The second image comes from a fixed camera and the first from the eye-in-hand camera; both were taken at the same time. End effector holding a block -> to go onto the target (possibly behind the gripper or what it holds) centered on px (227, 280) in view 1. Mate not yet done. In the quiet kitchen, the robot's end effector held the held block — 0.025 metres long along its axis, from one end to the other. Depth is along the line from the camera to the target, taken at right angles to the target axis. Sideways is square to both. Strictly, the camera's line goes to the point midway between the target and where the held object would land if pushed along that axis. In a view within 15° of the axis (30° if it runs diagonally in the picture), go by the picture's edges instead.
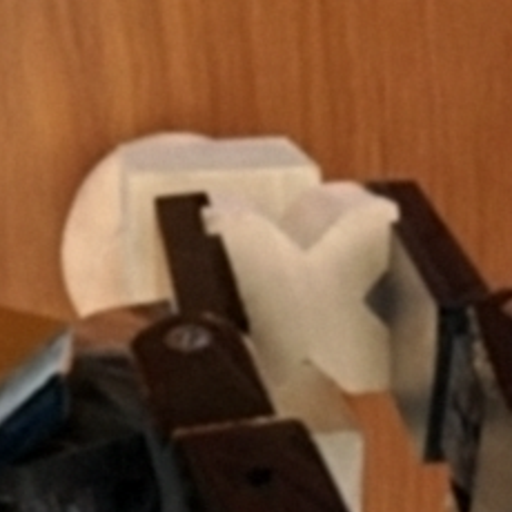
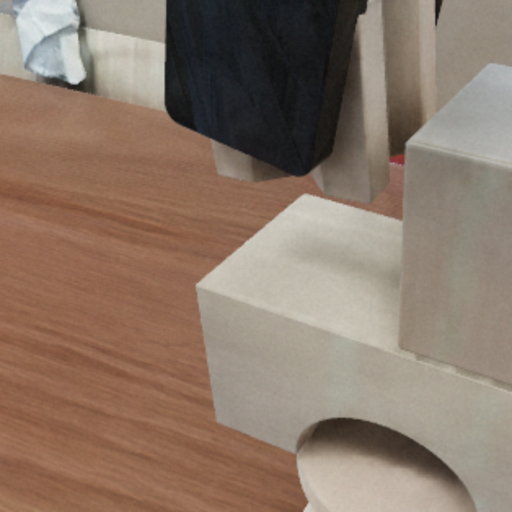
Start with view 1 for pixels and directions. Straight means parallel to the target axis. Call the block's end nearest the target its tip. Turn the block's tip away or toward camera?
toward
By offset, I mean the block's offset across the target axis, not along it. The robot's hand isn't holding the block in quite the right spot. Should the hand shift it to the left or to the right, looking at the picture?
It should shift it to the left.
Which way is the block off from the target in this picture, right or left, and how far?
Right, 6.7 mm
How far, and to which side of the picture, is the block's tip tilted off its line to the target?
3° to the left
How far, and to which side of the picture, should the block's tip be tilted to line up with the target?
3° to the right
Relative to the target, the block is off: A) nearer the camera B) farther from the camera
A
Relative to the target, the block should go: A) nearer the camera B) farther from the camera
B
